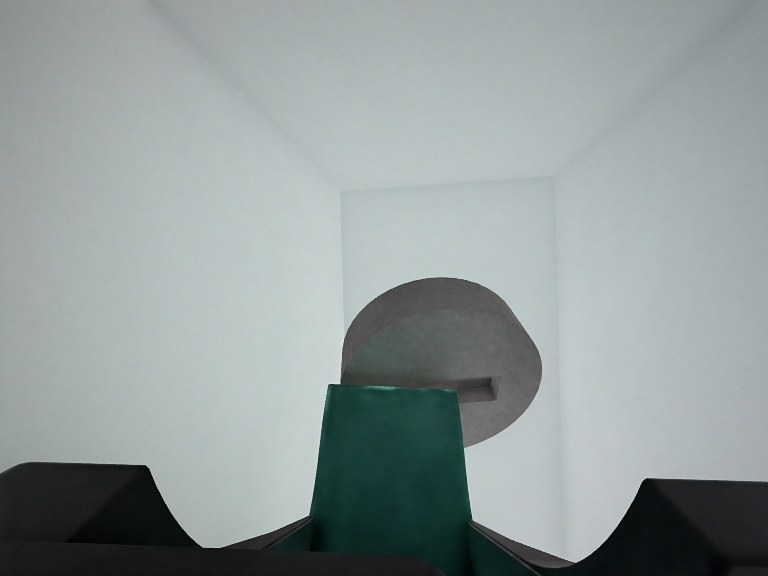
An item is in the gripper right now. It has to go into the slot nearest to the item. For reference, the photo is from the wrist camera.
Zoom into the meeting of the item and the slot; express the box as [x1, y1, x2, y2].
[240, 216, 600, 576]
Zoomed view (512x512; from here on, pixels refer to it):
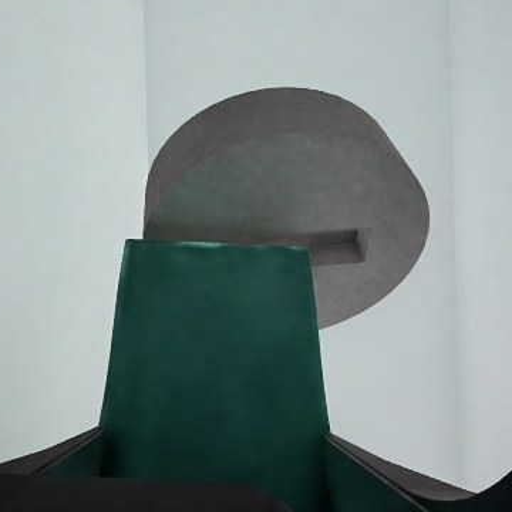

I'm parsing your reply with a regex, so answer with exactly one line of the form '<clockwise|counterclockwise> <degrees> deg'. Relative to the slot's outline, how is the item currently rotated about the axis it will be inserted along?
clockwise 4 deg

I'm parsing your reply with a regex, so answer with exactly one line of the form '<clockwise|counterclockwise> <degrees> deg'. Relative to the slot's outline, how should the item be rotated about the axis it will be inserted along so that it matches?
counterclockwise 4 deg

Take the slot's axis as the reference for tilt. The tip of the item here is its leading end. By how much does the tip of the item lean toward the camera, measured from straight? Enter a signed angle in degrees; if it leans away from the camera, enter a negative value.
6°

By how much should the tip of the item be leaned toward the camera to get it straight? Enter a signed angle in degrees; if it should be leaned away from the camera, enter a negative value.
-6°

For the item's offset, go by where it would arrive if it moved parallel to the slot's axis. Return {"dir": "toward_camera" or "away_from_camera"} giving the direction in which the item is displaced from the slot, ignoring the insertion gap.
{"dir": "toward_camera"}

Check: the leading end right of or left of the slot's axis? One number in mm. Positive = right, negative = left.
-28.4

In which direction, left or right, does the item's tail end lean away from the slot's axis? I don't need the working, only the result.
left
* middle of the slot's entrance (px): [286, 251]
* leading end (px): [215, 257]
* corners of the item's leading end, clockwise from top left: [125, 237], [308, 245], [300, 275], [129, 268]
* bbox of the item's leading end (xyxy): [125, 237, 308, 275]
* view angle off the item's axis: 56°
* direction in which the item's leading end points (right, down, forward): [0.03, -0.61, 0.79]
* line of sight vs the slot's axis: 50°
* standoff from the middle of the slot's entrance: 9.6 mm
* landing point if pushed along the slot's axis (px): [213, 238]
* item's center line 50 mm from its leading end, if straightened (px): [229, 390]
